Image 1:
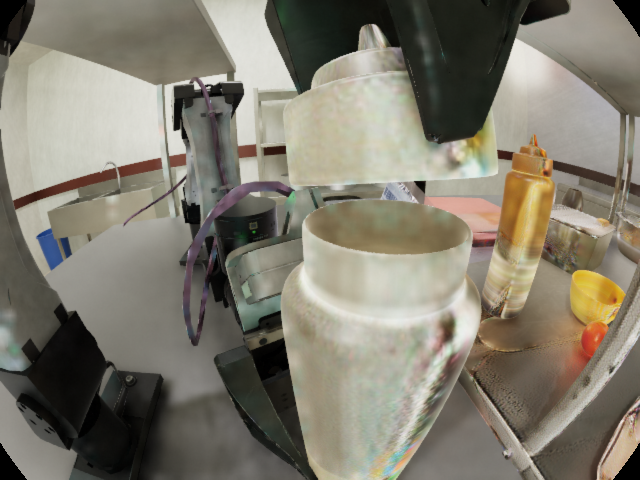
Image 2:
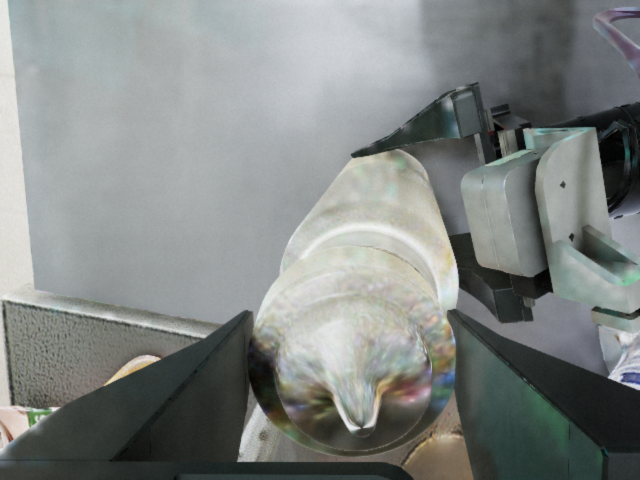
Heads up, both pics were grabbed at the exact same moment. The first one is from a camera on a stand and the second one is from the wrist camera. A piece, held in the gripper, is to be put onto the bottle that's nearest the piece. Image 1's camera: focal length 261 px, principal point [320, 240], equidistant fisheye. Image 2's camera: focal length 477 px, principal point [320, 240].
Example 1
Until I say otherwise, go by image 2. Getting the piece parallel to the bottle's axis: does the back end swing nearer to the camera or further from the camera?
Further
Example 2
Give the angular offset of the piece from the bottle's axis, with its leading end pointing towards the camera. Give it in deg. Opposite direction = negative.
-3.7
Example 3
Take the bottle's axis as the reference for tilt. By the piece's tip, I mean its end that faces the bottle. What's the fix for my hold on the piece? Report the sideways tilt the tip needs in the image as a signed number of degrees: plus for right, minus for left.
6.8°
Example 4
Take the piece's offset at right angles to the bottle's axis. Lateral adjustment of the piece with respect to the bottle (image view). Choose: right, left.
Right
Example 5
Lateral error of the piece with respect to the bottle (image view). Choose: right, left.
Left
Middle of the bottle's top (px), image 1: [388, 219]
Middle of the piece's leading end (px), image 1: [393, 174]
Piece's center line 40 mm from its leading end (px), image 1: [376, 44]
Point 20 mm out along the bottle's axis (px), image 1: [390, 153]
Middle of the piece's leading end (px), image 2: [349, 335]
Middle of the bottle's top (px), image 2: [360, 316]
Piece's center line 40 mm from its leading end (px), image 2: [354, 411]
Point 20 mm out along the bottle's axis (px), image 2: [355, 345]
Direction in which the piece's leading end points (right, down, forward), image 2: [0.03, -0.25, 0.97]
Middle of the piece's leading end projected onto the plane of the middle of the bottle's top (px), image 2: [354, 315]
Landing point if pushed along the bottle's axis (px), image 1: [391, 221]
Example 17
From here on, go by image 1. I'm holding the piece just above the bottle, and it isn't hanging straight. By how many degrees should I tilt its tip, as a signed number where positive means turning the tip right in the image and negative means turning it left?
-6.1°
